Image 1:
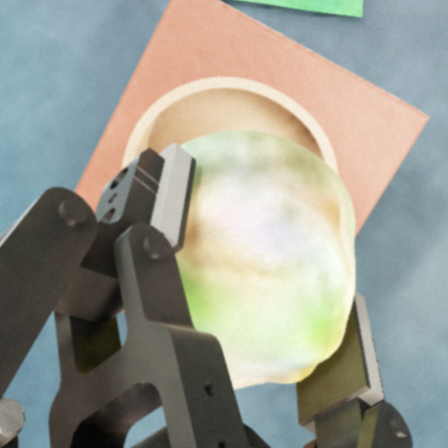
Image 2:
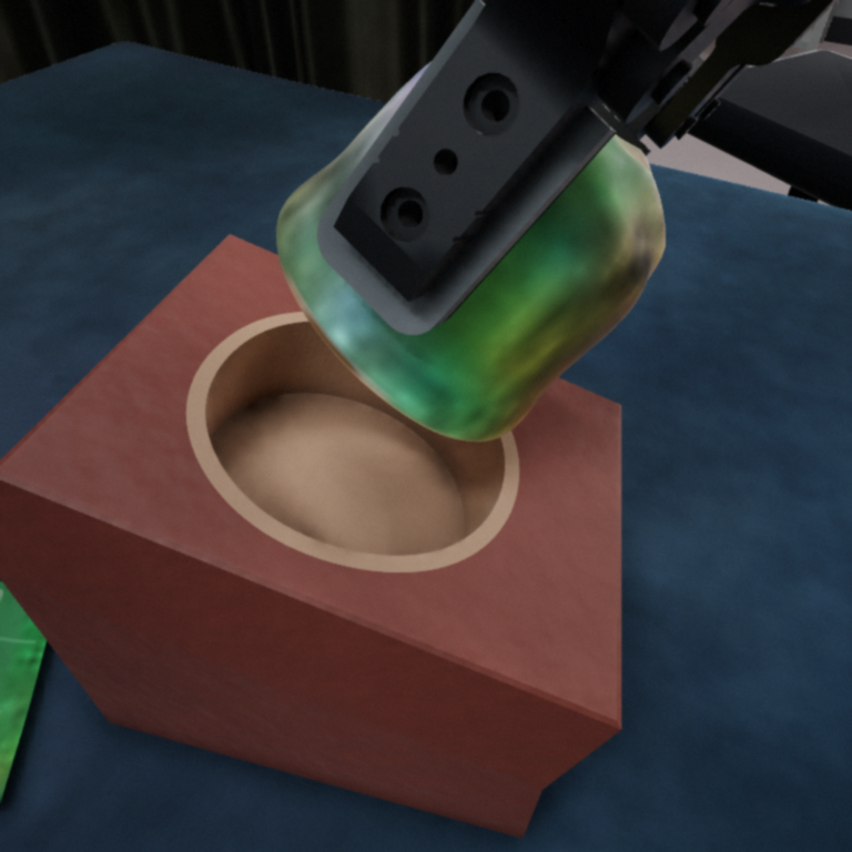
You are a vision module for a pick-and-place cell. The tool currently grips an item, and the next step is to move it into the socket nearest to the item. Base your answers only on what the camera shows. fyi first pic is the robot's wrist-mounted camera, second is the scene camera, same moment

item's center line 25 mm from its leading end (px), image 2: (491, 230)
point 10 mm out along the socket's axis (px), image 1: (226, 191)
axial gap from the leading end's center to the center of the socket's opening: 22.2 mm
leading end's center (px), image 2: (400, 320)
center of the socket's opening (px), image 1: (228, 183)
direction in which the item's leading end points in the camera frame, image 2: [-0.67, 0.58, 0.46]
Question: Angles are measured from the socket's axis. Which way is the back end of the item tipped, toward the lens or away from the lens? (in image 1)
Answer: Away from the lens
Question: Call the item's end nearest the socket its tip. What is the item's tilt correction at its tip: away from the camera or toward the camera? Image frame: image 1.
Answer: The tip needs 23° away from the camera.
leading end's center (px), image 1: (247, 210)
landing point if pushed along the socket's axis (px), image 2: (368, 399)
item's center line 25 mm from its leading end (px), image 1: (240, 271)
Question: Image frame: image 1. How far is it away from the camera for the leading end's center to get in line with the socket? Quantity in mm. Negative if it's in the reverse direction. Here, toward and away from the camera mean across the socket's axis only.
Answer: -1.1
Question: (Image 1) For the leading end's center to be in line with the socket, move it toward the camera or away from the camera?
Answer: toward
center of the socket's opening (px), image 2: (364, 422)
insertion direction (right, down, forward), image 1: [0.06, -0.21, 0.98]
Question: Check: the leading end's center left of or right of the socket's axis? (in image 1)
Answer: right
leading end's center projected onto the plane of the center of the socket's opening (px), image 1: (249, 190)
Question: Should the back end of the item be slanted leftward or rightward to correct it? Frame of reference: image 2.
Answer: It should be slanted leftward.
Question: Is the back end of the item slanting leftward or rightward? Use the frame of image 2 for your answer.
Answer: It slants rightward.
